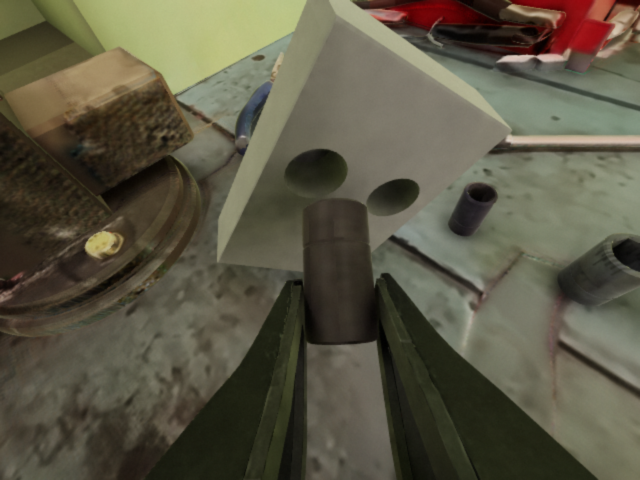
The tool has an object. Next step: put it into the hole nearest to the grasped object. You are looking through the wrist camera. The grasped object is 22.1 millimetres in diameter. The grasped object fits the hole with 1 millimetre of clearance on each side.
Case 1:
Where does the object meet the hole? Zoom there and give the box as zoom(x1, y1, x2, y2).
zoom(180, 70, 480, 370)
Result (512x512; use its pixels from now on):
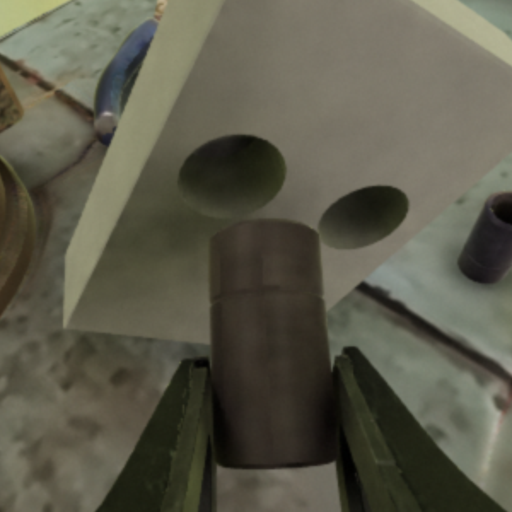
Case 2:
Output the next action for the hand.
Swing the object's rear end 10° right and 18° toward the camera, pivoting on its leading end. Shift the object 3.3 mm left. Then guide it straight in.
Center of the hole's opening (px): [232, 180]
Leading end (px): [263, 238]
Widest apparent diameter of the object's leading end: 112 px
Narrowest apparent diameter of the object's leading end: 39 px
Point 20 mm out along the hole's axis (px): [249, 250]
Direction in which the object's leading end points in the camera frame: [-0.04, -0.97, 0.25]
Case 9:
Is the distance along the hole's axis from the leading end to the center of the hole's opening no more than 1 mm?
No
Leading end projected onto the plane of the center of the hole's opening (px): [247, 176]
